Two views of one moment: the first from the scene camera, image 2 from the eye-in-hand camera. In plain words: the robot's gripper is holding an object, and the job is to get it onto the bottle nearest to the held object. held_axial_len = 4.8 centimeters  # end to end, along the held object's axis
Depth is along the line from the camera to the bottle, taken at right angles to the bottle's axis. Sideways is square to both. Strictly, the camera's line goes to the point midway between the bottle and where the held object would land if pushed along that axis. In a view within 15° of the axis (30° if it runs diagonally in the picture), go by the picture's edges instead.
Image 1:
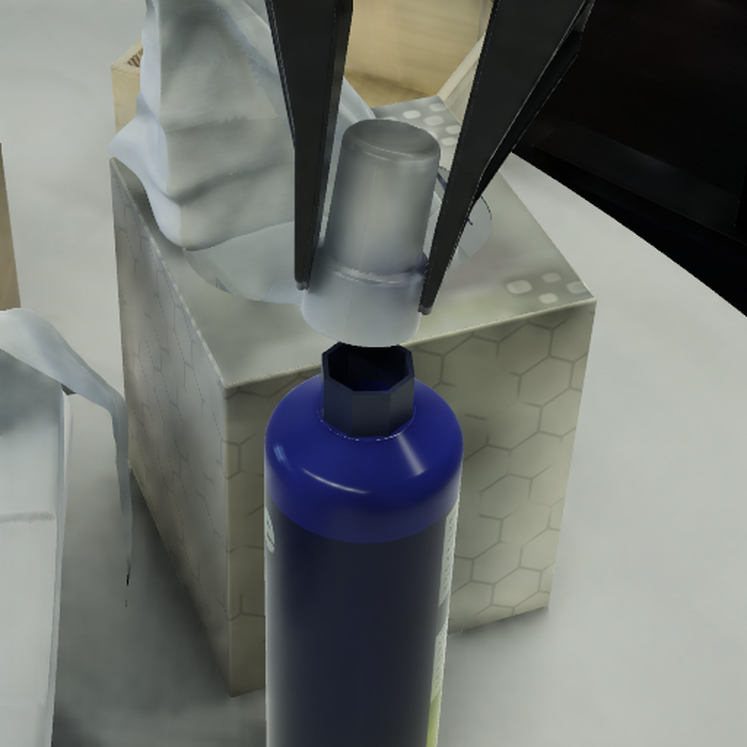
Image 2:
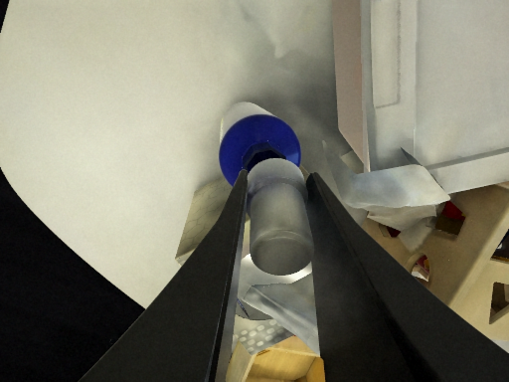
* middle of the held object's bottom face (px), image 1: [359, 318]
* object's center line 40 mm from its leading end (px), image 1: [386, 166]
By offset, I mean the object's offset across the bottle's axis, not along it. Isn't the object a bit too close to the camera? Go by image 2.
No
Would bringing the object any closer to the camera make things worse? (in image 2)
No
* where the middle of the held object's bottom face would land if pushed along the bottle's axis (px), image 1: [358, 351]
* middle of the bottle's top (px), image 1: [367, 364]
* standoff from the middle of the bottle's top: 0.010 m
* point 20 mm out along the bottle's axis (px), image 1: [370, 300]
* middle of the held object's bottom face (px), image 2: [275, 184]
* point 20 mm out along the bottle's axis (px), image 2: [273, 182]
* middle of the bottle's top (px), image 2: [266, 169]
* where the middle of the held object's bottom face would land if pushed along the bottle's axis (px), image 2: [271, 177]
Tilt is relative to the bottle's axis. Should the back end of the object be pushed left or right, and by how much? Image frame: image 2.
Right, 10.6°
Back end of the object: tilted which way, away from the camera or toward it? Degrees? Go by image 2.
Away from the camera, 7.5°
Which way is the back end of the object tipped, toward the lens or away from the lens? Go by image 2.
Away from the lens
